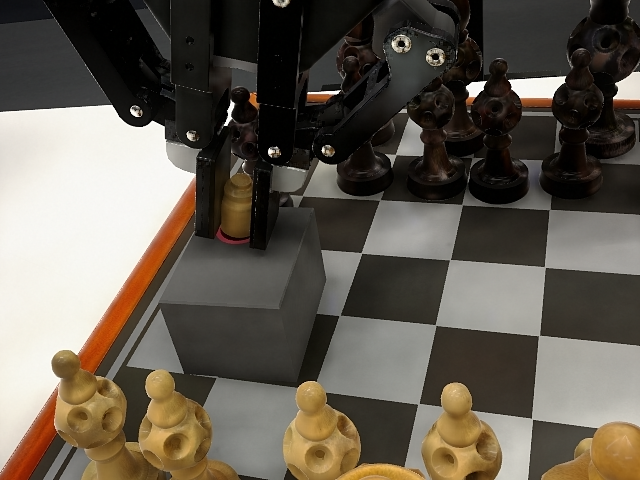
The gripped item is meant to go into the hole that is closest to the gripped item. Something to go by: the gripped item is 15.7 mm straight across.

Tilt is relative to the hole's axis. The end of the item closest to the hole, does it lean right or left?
It leans left.
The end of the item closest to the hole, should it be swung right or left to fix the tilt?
It should be swung right.
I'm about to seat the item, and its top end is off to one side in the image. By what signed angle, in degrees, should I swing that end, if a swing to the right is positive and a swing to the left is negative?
-13°
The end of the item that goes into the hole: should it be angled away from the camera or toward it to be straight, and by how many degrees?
Toward the camera, 7°
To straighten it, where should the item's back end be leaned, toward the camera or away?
It should be leaned away from the camera.
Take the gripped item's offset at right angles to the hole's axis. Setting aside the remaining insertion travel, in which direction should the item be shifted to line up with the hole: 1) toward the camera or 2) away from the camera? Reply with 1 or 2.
2
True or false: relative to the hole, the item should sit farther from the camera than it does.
True
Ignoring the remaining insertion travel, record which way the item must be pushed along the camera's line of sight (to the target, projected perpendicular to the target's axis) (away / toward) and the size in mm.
Away, 2.0 mm
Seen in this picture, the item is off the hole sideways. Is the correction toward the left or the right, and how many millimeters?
Toward the right, 1.1 mm
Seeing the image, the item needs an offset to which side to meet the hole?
The right
